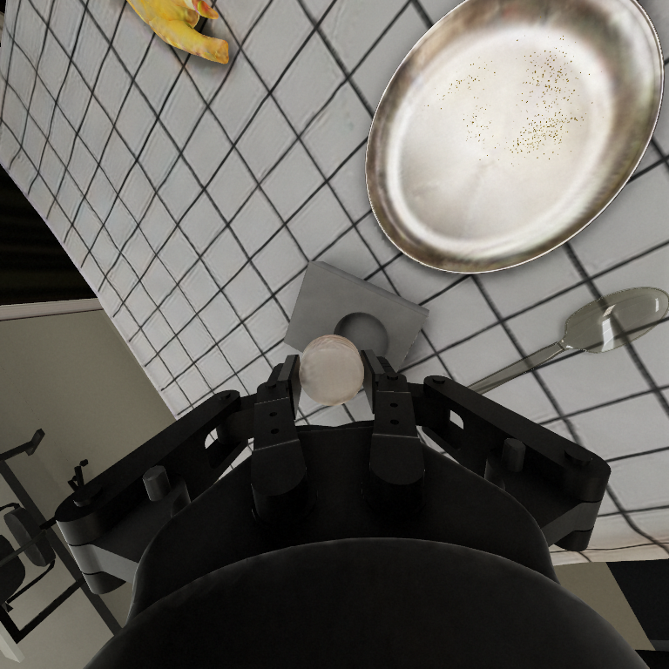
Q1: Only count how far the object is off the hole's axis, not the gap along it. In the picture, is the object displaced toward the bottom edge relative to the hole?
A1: Yes

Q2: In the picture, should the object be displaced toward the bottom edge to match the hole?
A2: No

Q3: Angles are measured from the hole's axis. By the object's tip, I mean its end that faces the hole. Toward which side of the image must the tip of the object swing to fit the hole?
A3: Right

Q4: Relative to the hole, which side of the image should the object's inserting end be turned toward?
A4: Right

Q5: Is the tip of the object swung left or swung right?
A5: It's swung left.

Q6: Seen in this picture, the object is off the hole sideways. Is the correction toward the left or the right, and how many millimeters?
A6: Toward the right, 10 mm

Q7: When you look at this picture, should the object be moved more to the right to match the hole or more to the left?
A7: right

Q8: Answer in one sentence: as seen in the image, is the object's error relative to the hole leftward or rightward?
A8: Its error is leftward.
